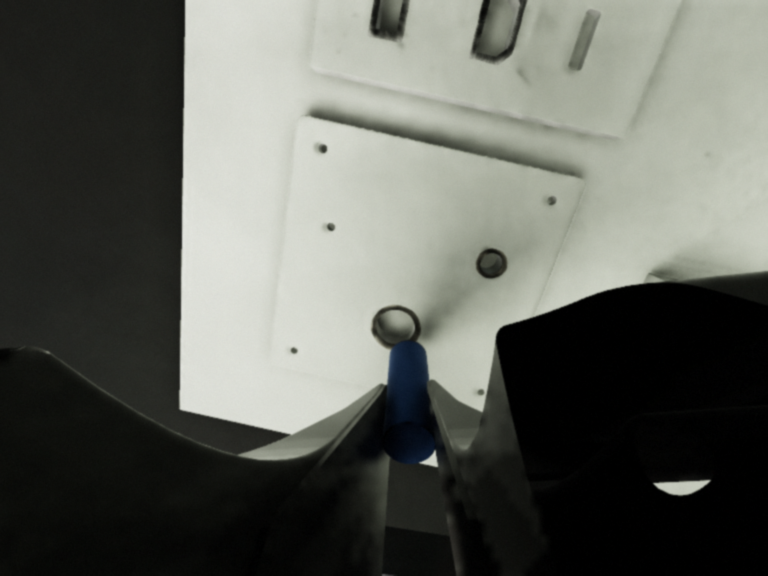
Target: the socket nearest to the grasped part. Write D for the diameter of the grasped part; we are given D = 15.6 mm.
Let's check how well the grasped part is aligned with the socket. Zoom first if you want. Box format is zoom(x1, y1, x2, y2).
zoom(310, 270, 490, 450)
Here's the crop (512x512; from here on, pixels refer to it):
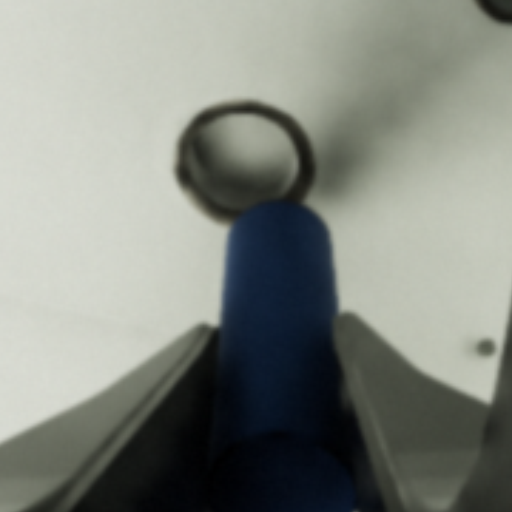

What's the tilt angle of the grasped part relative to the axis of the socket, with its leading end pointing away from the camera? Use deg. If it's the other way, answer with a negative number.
0

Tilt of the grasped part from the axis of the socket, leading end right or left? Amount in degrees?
Left, 1°

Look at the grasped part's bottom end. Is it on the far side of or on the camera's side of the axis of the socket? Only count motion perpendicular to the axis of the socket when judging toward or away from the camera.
Far side

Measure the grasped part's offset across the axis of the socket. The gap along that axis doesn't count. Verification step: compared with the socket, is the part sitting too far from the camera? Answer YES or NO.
YES

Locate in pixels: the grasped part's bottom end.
[278, 244]

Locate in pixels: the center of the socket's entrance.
[243, 164]

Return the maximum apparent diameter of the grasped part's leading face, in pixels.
106 px

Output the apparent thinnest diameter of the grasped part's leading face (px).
92 px

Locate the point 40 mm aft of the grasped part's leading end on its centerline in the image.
[281, 433]

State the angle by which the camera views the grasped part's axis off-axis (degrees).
31°

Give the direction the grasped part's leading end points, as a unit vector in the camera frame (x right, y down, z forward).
[0.06, -0.34, 0.94]

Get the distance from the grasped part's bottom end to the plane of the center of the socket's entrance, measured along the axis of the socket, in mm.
12 mm

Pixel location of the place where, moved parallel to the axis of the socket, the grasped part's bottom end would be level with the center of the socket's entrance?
[279, 207]

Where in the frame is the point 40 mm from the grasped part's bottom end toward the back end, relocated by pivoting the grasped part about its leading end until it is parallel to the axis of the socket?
[277, 430]

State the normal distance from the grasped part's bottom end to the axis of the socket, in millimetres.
9 mm
